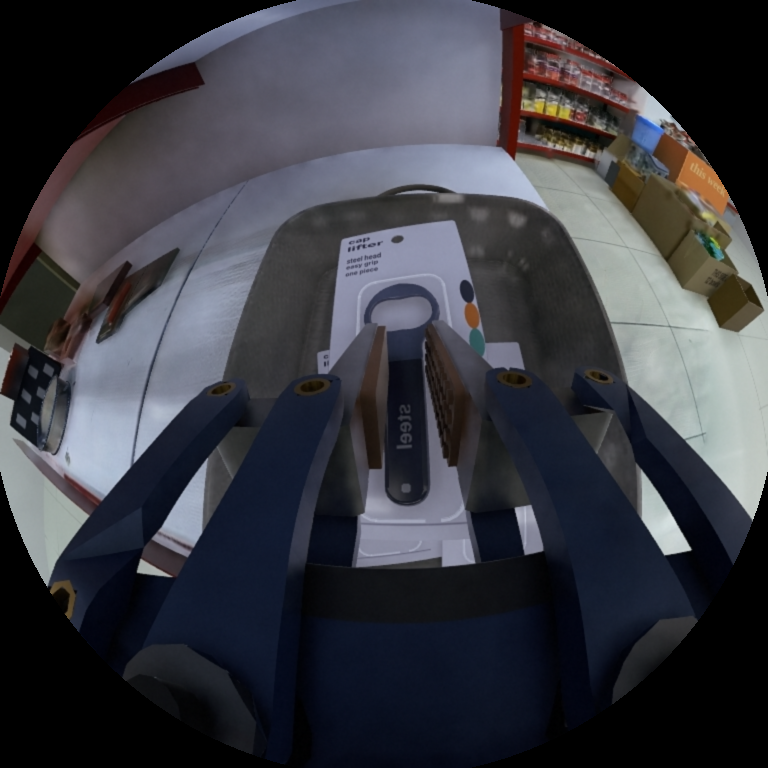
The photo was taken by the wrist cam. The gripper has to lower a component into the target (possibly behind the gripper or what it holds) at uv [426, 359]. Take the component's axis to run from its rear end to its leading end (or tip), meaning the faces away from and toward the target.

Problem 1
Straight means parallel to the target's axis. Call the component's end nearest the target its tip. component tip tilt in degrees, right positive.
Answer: 6
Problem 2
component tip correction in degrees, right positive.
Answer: -6
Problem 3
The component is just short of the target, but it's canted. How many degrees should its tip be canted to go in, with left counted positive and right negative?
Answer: +6°
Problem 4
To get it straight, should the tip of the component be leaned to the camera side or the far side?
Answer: Lean it 2° to the camera side.
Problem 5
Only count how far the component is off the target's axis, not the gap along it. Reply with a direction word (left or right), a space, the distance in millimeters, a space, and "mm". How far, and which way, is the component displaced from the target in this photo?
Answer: left 10 mm
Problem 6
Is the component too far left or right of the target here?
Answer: left
